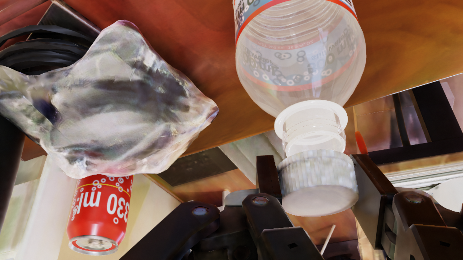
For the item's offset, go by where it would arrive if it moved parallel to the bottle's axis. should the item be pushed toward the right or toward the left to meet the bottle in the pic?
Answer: toward the right
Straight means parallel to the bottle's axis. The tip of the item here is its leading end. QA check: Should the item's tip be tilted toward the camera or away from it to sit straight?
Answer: The tip should be tilted 2° away from the camera.
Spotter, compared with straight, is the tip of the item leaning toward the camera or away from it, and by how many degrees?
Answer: Toward the camera, 2°
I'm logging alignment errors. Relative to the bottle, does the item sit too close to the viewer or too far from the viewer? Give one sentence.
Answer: It sits too close to the viewer.
